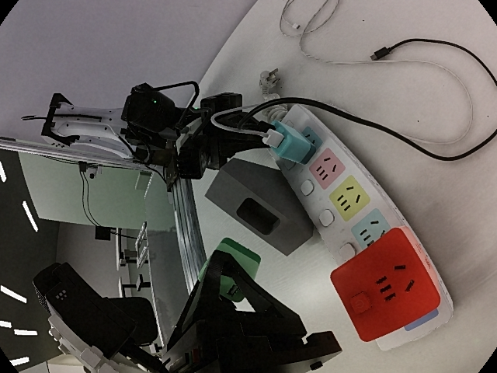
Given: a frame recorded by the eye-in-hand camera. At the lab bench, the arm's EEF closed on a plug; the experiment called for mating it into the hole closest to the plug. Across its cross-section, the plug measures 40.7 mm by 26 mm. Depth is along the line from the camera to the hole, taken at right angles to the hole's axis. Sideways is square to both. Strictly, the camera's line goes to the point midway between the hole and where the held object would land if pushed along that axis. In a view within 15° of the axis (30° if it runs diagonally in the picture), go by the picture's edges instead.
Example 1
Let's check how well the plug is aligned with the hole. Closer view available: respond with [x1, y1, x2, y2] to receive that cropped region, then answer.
[180, 190, 330, 340]
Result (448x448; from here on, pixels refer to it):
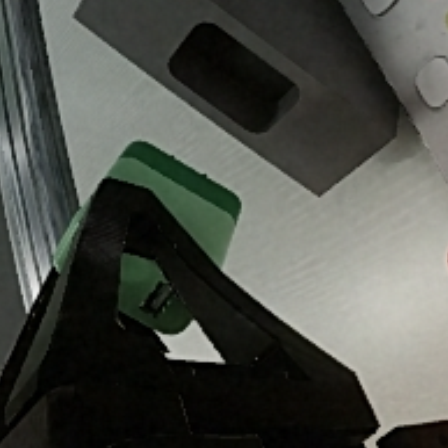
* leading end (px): (186, 170)
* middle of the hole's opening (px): (232, 80)
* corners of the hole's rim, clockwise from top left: (203, 15), (307, 92), (258, 139), (161, 68)
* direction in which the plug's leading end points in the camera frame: [0.22, -0.21, 0.95]
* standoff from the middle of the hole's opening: 27.8 mm
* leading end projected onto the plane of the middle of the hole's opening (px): (211, 121)
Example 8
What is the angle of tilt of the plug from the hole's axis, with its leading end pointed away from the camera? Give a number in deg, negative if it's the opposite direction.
15
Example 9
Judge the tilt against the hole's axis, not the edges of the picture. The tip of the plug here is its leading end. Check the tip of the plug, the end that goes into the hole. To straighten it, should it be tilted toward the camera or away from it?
Toward the camera
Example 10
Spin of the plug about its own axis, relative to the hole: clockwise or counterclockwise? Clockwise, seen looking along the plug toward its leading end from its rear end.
counterclockwise
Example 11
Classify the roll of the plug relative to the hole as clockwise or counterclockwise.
counterclockwise
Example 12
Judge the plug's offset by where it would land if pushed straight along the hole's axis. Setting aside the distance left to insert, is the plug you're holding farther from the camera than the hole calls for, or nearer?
Farther
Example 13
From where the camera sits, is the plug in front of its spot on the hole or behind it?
behind
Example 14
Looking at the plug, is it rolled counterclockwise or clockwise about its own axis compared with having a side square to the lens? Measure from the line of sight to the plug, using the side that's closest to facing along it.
clockwise
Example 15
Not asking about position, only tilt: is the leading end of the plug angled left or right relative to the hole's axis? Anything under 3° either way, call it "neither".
neither
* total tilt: 16°
